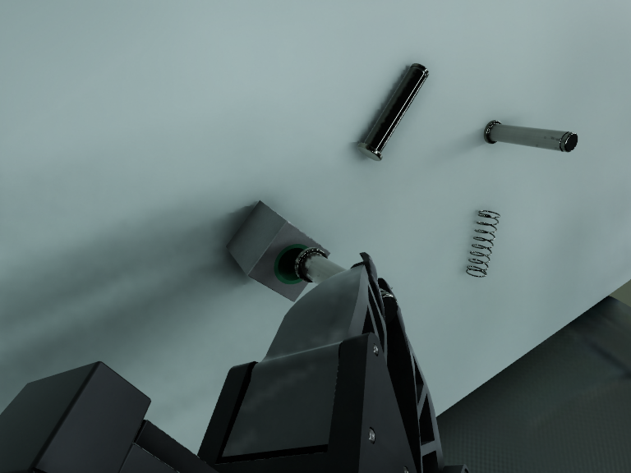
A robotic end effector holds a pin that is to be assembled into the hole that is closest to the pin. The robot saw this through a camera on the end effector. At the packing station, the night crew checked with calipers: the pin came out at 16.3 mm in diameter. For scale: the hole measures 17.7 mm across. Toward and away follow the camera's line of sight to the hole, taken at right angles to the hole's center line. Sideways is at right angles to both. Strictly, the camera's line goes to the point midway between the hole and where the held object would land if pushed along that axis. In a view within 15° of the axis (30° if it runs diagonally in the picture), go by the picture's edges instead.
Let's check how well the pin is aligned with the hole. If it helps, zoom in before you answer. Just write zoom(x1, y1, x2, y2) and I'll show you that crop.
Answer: zoom(240, 180, 360, 300)
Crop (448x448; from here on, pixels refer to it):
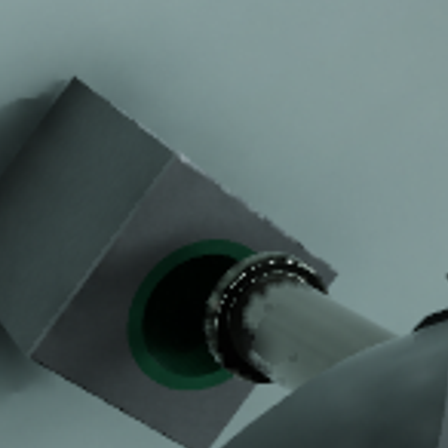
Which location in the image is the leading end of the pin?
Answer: (263, 315)
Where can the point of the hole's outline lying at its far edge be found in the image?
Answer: (243, 352)
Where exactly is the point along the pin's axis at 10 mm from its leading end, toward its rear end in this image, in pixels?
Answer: (299, 337)
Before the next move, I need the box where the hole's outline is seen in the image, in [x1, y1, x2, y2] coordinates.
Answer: [142, 254, 263, 376]
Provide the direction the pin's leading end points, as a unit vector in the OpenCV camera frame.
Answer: [-0.44, -0.21, 0.88]
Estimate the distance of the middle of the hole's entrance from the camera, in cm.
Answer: 20.0 cm
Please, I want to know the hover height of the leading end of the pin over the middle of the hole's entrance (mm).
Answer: 15.6
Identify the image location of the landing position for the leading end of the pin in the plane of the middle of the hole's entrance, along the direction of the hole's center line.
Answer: (212, 269)
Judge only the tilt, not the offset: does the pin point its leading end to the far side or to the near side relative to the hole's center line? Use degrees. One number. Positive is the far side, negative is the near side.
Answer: 6
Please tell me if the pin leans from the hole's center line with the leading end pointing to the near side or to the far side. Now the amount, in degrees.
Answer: 6° to the far side
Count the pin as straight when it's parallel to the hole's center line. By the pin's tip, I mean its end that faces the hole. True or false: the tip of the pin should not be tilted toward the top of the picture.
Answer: False
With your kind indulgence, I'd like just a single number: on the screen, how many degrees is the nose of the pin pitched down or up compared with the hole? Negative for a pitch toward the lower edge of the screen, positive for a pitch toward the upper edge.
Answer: -5°
